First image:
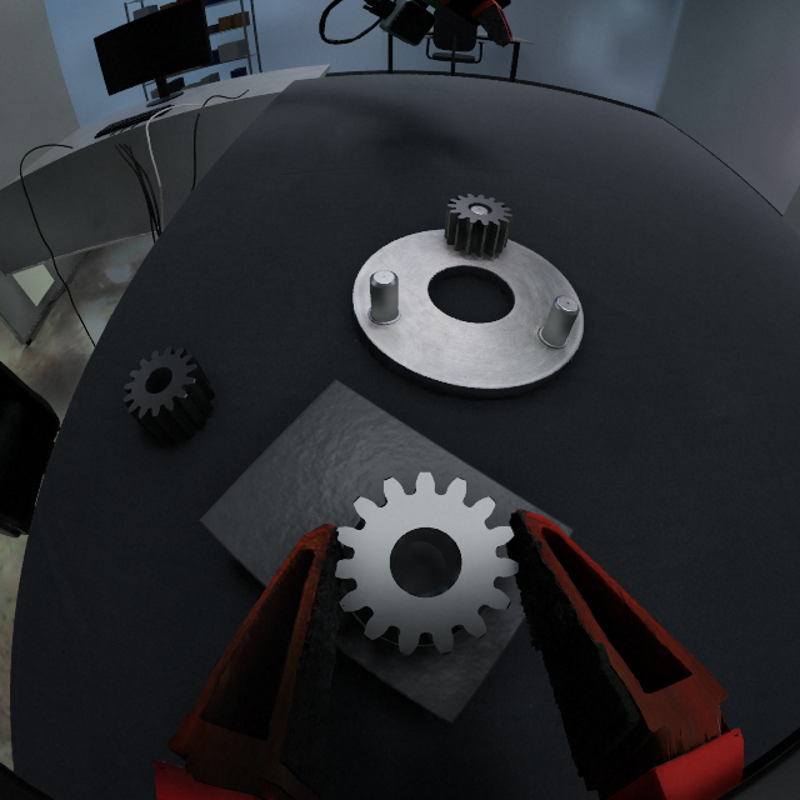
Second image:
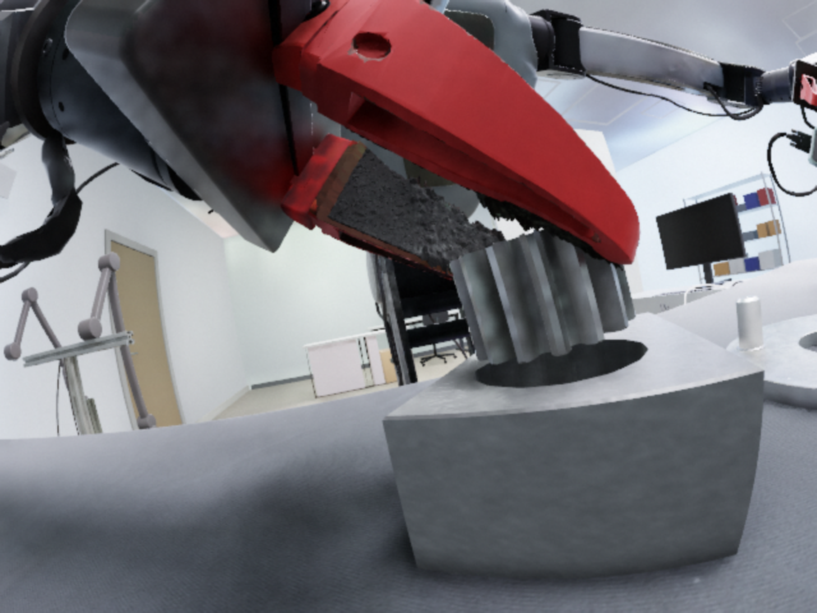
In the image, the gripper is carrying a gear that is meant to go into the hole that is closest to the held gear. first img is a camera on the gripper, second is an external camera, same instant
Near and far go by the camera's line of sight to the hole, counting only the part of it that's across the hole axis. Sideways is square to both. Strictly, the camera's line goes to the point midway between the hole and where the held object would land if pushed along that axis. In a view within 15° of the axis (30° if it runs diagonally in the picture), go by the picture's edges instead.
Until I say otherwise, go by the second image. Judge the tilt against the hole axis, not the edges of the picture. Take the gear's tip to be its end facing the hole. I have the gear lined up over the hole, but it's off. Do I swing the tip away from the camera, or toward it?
Toward the camera.
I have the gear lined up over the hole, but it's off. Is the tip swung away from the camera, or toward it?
Away from the camera.
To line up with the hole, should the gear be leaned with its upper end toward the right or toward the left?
Its upper end should be leaned toward the right.
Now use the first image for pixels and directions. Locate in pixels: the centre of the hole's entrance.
(417, 570)
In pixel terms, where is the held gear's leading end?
(419, 567)
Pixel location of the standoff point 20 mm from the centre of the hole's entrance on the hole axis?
(421, 558)
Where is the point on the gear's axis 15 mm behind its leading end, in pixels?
(422, 564)
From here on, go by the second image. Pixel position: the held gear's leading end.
(555, 335)
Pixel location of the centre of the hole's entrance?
(560, 359)
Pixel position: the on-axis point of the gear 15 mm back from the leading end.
(540, 278)
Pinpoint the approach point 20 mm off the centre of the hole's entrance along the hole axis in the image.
(547, 282)
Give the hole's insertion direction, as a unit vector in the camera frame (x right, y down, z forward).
[0.19, 0.98, -0.01]
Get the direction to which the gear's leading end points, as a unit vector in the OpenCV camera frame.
[0.29, 0.96, 0.01]
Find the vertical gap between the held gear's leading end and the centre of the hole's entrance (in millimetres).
7
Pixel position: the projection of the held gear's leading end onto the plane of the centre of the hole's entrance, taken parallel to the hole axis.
(559, 359)
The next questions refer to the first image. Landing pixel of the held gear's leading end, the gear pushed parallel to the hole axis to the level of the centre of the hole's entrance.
(417, 571)
